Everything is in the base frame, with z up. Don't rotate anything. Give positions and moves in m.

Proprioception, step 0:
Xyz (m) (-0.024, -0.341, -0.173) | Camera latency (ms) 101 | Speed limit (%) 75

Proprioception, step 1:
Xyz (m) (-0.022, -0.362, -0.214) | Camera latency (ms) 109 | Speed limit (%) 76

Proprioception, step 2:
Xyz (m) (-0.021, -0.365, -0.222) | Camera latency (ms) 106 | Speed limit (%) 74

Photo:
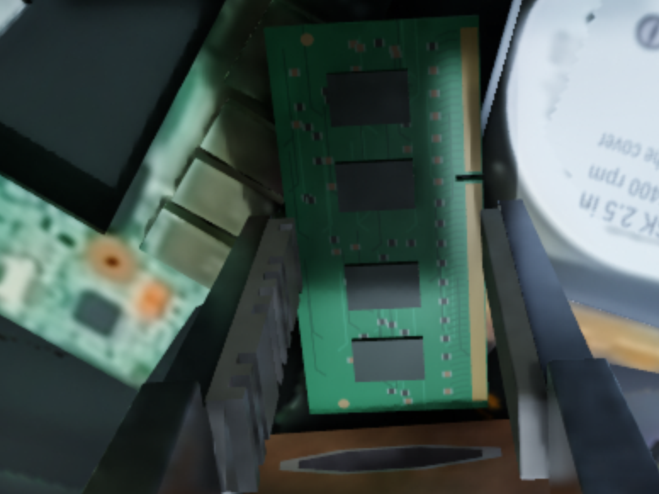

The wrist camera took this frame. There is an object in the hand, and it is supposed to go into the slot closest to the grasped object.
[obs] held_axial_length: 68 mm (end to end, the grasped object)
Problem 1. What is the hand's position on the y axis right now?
-0.365
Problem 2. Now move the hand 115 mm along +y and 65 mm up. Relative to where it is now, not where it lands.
(0.000, 0.115, 0.065)
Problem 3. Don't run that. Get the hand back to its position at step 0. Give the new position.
(-0.024, -0.341, -0.173)
